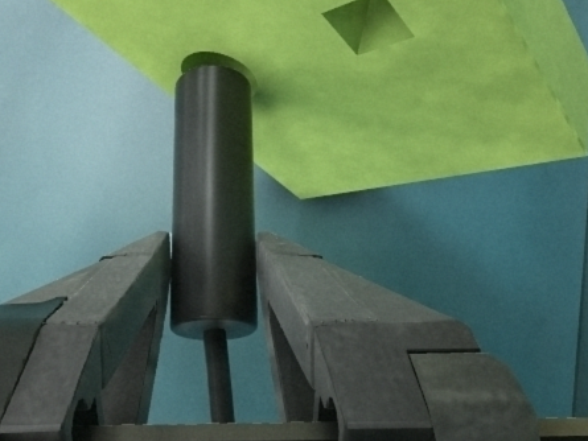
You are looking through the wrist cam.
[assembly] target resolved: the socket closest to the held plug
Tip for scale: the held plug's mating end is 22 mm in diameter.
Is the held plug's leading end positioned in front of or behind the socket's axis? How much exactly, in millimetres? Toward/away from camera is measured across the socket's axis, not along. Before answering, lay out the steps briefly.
Leading end at (213, 87), socket at (218, 78)
Gap along the axis ≈ 5.3 mm
Pushed straight in, it lands at (217, 72)
Its miss has a component of 4.6 px toward the viewer
Scale that way ≈ 1.98 px/mm
Offset = 4.6 / 1.98 = 2.3 mm
Final answer: 2.3 mm in front

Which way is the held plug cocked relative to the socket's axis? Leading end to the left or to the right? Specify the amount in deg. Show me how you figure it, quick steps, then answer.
Leading end at (213, 87)
50 mm back along its center line: (214, 248)
If it were straight, that would be at (164, 245)
The difference has a component of 48.2 px to the right
At about 3.83 px/mm, that's 48.2 / 3.83 = 12.6 mm
Its rear end leans asin(12.6 / 50) = 15° that way, so its leading end points to the left
Final answer: 15° left

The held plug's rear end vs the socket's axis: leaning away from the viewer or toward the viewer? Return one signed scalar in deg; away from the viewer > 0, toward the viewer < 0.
-5

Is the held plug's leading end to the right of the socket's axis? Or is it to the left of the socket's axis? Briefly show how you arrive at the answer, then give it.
Leading end at (213, 87), socket at (218, 78)
Gap along the axis ≈ 5.3 mm
Pushed straight in, it lands at (217, 72)
Its miss has a component of 2.5 px to the left
Scale that way ≈ 3.46 px/mm
Offset = 2.5 / 3.46 = 0.7 mm
Final answer: Left
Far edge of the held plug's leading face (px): (207, 109)
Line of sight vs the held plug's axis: 54°
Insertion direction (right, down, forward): [0.24, -0.92, 0.31]
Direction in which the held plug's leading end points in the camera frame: [-0.02, -0.94, 0.34]
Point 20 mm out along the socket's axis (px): (201, 136)
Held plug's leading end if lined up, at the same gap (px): (214, 93)
